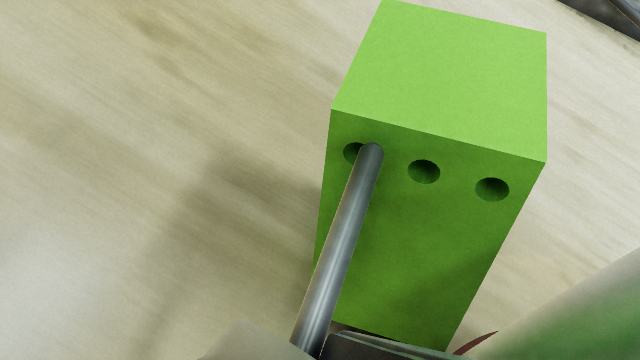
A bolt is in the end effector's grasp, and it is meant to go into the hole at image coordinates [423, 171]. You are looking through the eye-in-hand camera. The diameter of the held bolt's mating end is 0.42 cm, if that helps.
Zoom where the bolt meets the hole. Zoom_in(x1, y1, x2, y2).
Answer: zoom_in(270, 80, 530, 340)
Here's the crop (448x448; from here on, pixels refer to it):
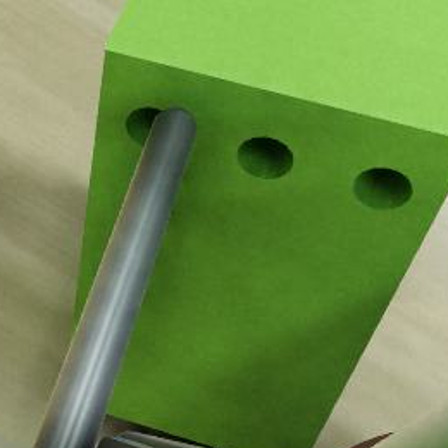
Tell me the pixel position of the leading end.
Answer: [178, 118]
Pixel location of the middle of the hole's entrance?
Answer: [265, 158]
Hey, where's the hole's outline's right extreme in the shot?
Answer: [293, 166]
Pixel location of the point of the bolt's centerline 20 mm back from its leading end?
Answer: [121, 281]
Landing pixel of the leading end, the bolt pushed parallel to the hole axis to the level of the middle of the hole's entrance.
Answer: [180, 111]
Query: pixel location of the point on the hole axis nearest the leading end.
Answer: [263, 165]
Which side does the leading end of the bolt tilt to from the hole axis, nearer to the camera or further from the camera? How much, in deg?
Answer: 4° nearer
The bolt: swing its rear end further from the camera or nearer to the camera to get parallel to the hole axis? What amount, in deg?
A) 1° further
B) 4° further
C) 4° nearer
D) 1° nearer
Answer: C
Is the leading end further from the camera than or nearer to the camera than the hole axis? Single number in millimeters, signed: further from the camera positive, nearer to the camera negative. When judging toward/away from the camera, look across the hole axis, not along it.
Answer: -3.0
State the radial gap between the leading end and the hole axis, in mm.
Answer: 9.6
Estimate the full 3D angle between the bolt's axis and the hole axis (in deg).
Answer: 4
